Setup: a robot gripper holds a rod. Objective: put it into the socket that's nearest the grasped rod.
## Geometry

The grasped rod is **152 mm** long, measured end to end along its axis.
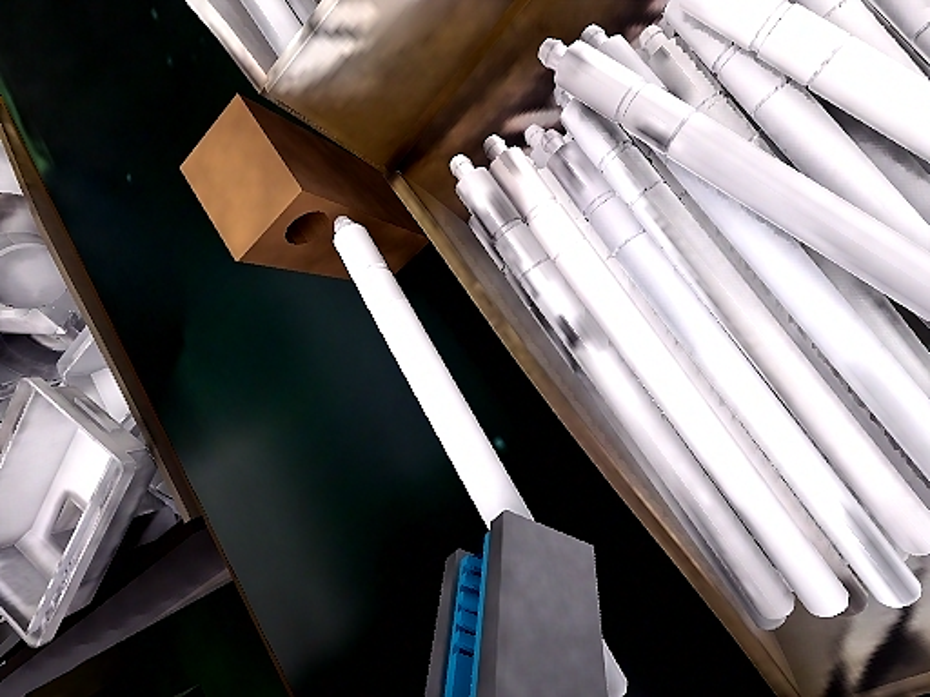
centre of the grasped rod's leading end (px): (341, 222)
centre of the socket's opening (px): (307, 228)
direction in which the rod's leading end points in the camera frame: [-0.46, -0.74, 0.48]
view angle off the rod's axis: 43°
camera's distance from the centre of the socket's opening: 18.3 cm
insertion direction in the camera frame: [-0.56, -0.80, 0.22]
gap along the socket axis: 1.8 mm
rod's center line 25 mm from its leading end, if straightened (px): (380, 279)
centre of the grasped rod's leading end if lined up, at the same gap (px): (310, 232)
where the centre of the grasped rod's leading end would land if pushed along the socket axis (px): (339, 218)

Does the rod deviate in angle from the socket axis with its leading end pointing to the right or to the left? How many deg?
4° right

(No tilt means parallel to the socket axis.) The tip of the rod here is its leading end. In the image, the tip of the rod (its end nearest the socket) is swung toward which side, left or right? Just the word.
right

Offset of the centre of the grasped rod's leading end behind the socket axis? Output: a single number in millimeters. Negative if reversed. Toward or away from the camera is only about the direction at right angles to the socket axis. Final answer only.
4.9

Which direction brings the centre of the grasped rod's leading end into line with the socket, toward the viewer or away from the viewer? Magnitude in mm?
4.9 mm toward

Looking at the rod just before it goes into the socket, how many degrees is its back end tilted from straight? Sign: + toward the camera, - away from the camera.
+16°
